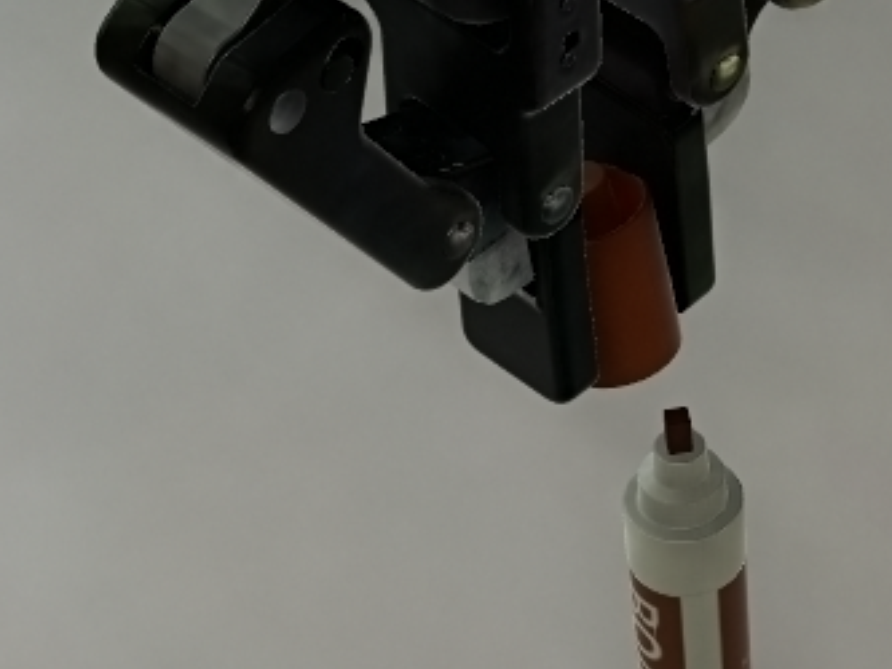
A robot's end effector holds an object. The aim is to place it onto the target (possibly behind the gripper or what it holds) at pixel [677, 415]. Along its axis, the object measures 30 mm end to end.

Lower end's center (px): [620, 349]
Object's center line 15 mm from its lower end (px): [597, 266]
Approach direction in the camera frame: [0.08, 0.69, 0.71]
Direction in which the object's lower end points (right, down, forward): [0.23, 0.77, 0.59]
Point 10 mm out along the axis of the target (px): [673, 366]
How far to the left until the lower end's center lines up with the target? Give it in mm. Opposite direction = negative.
-7
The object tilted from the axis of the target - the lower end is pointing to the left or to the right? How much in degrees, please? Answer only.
8.6 deg right
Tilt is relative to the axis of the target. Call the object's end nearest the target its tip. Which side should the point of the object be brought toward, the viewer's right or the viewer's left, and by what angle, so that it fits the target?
The viewer's left, 8.6°
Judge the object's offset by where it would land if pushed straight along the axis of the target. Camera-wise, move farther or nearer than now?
Nearer
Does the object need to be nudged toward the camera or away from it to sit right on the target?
Toward it
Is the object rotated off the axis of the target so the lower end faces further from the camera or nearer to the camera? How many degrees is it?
8.2 deg nearer
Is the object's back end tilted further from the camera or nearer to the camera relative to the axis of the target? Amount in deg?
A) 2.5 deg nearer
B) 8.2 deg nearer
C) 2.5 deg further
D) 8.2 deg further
D
